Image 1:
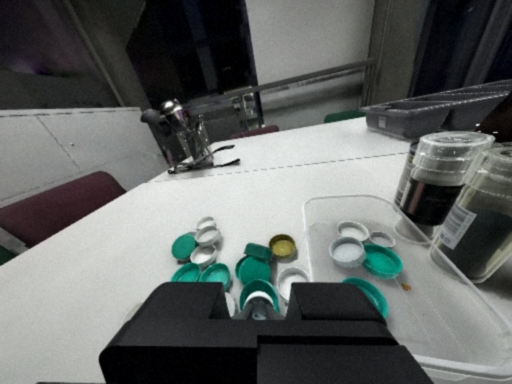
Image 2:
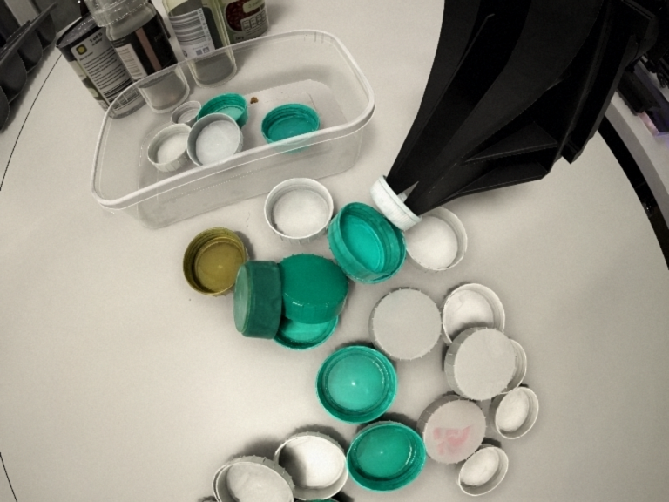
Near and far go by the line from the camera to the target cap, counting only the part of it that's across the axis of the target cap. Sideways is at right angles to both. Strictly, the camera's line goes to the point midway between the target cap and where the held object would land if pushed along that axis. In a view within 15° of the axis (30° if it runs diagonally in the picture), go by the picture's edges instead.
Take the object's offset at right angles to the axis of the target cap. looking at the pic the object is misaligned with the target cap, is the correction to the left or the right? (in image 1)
to the left
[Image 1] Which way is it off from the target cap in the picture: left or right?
Right
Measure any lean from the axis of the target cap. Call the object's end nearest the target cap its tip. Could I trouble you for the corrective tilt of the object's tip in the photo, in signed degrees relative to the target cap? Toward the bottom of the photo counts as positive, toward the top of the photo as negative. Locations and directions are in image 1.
+17°
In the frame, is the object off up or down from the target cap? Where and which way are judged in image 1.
up
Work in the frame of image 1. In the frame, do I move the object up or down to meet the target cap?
down
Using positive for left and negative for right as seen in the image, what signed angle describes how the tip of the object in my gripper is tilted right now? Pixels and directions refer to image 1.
13°
